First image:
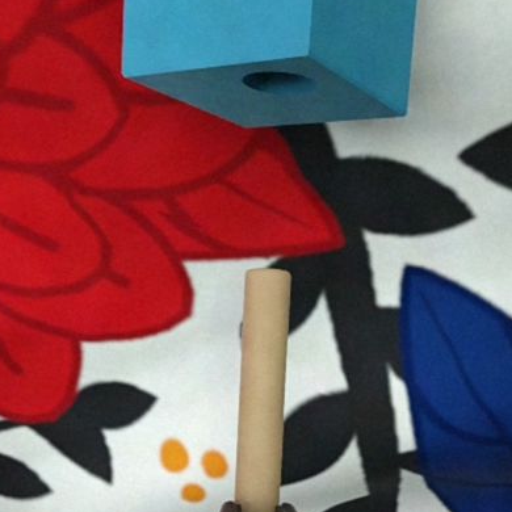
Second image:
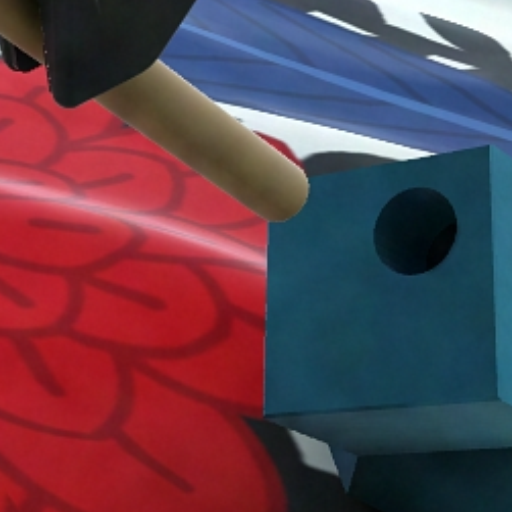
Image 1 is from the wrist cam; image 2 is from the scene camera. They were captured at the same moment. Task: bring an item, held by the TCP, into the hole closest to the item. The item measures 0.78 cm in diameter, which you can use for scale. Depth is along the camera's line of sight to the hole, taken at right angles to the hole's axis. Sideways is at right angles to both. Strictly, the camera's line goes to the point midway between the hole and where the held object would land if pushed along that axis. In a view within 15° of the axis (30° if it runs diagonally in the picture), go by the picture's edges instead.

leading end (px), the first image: [268, 270]
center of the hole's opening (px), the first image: [280, 83]
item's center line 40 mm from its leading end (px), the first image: [256, 505]
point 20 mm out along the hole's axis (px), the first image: [272, 214]
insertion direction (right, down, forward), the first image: [0.07, -0.99, -0.15]
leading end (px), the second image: [282, 194]
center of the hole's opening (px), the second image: [414, 230]
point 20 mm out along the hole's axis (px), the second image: [337, 185]
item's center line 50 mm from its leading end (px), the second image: [46, 21]
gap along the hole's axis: 28.7 mm
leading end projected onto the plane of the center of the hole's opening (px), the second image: [397, 258]
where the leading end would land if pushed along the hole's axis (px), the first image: [279, 91]
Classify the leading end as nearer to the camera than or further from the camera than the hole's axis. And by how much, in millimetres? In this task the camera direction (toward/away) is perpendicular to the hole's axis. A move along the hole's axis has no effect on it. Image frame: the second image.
further, 0.1 mm
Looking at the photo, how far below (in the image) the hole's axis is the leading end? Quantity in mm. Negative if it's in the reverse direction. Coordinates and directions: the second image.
+4.4
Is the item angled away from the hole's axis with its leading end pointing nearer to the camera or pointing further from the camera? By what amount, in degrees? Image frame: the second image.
further, 1 degree
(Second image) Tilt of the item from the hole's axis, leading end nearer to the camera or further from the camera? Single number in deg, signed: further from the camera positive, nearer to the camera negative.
+1
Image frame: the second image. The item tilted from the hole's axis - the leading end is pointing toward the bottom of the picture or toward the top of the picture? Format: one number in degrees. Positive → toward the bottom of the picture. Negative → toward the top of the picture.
+4
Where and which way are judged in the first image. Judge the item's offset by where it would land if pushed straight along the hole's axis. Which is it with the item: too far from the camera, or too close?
Too far from the camera, 4.4 mm.
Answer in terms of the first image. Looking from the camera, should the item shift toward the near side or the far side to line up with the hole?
Near side
